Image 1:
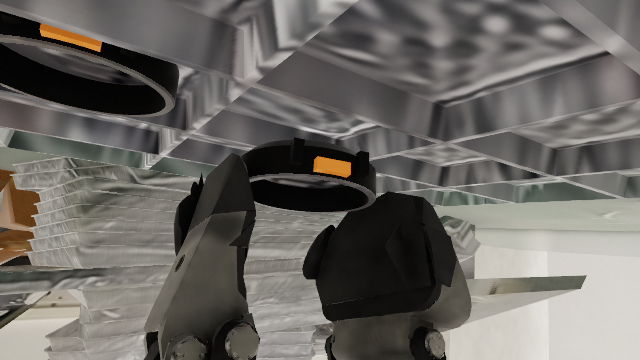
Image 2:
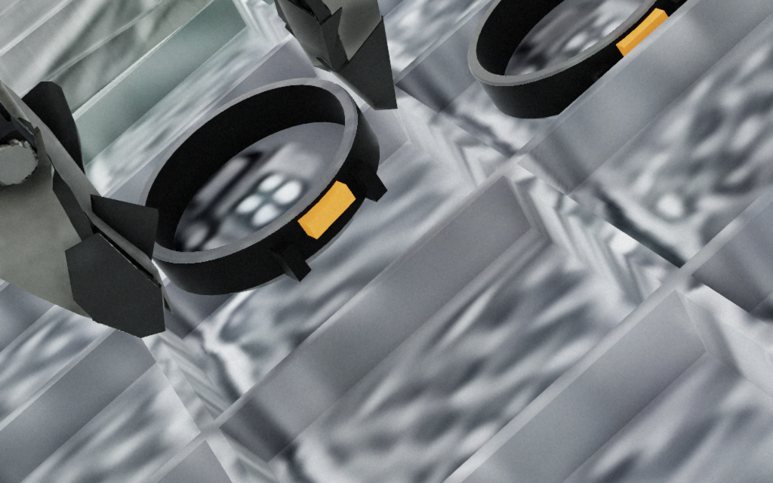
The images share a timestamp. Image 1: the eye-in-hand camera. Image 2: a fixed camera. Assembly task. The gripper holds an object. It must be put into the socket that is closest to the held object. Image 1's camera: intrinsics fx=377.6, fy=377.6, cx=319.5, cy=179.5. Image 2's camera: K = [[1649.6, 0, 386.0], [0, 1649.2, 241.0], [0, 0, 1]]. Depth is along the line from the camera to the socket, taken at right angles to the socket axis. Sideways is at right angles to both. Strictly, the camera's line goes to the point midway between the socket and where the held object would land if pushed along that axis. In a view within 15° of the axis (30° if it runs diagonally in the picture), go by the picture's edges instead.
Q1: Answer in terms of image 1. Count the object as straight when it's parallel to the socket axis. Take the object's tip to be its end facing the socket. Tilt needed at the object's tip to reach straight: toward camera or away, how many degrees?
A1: Toward, 8.1°
